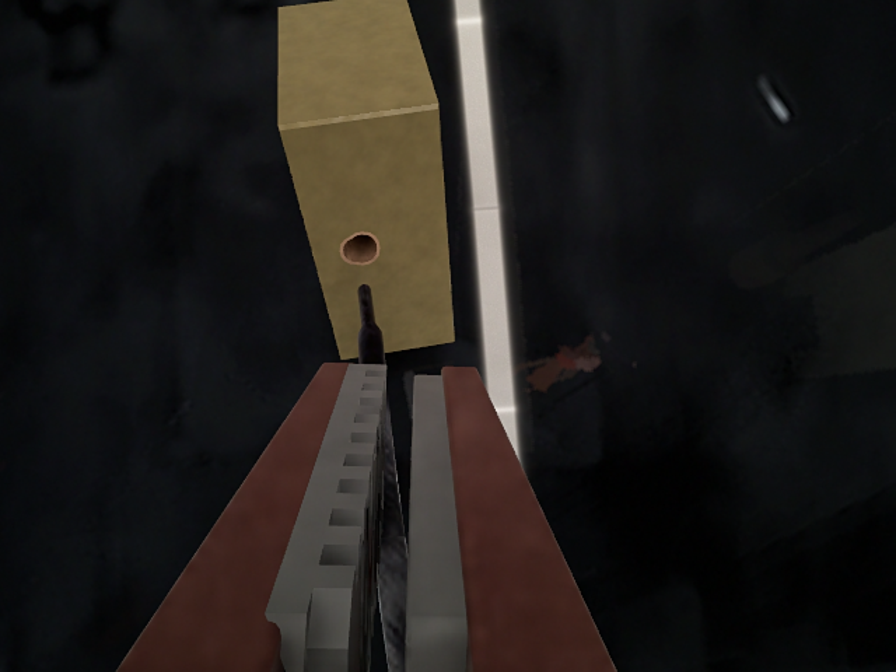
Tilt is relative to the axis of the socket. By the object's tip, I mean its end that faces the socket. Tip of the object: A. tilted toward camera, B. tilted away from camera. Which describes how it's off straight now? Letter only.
B

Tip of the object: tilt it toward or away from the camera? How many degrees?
Toward, 2°

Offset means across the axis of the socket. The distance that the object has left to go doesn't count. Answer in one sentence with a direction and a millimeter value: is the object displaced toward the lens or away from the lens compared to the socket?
It is displaced 6.1 mm away from the lens.
